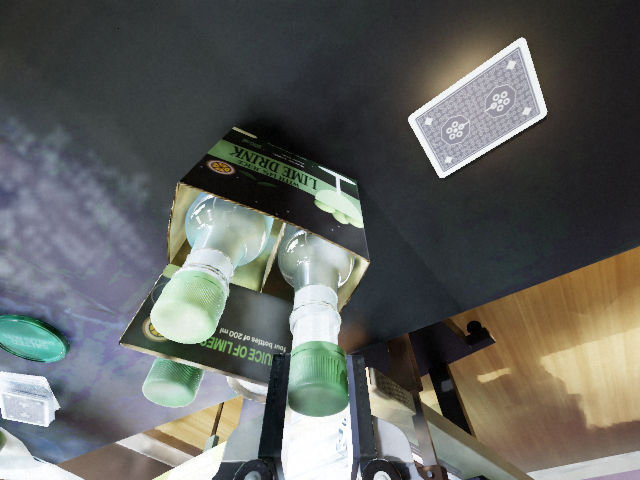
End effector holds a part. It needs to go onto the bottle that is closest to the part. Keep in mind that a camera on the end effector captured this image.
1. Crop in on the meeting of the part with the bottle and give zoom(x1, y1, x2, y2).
zoom(270, 310, 390, 430)
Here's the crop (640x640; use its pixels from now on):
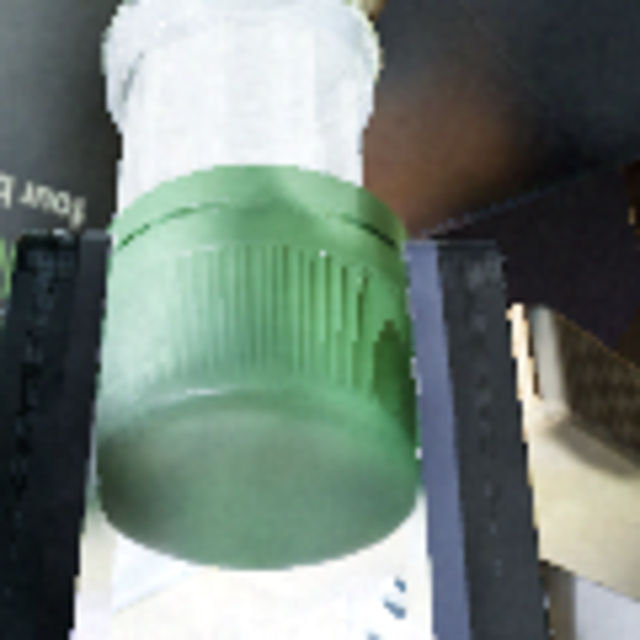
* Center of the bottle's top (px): (238, 232)
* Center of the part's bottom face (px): (257, 259)
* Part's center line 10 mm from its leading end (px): (257, 377)
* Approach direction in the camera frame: [0.00, -0.56, 0.83]
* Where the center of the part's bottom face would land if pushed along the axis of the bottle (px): (258, 219)
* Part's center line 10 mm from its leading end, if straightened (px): (256, 377)
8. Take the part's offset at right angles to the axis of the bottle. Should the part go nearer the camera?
No
